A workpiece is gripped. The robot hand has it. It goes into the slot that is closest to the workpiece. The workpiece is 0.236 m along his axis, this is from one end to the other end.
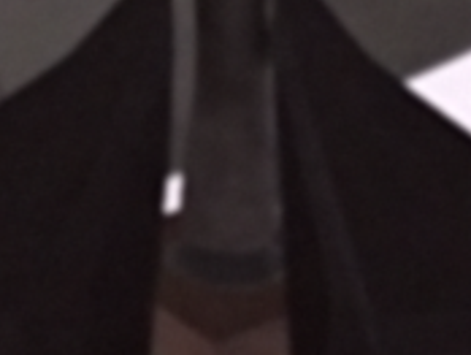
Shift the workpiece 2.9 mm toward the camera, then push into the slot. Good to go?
No. That move goes the wrong way. Tilt the workpiece's tail end 4.9° toward the camera, pivoting on its leading end. Shift the workpiece 2.9 mm away from the camera. Then slide it straight in.
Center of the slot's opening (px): [226, 262]
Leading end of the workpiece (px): [227, 248]
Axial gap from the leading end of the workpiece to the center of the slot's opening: 12.5 mm
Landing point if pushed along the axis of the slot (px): [230, 274]
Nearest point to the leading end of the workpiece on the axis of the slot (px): [223, 234]
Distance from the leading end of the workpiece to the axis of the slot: 2.9 mm
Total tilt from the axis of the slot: 5.1°
